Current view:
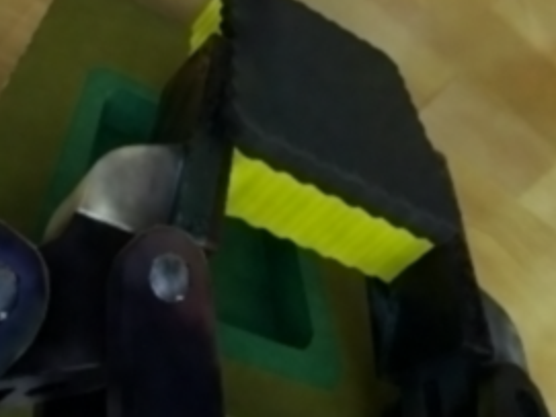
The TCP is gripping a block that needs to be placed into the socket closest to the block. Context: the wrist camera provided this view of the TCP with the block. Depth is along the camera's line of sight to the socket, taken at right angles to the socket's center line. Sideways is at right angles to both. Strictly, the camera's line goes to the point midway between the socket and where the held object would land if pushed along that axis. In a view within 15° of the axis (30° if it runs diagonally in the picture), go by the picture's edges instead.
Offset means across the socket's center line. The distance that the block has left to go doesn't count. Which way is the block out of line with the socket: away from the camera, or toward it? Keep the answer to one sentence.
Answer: It is out of line away from the camera.

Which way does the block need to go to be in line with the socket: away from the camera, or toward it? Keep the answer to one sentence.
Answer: It needs to go toward the camera.

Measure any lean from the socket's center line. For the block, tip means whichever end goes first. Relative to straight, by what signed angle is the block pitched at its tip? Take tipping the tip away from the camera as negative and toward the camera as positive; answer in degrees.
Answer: -6°

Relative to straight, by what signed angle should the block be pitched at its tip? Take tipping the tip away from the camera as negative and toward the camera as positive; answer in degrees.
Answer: +6°

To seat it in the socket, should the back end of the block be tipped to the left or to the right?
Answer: left

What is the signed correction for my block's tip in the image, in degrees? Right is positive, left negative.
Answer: 5°

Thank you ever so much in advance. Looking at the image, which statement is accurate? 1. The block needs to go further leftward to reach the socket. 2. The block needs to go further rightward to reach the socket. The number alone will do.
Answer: 1

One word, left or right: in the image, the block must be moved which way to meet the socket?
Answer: left

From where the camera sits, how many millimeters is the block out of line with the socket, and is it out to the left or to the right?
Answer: 6.2 mm, to the right
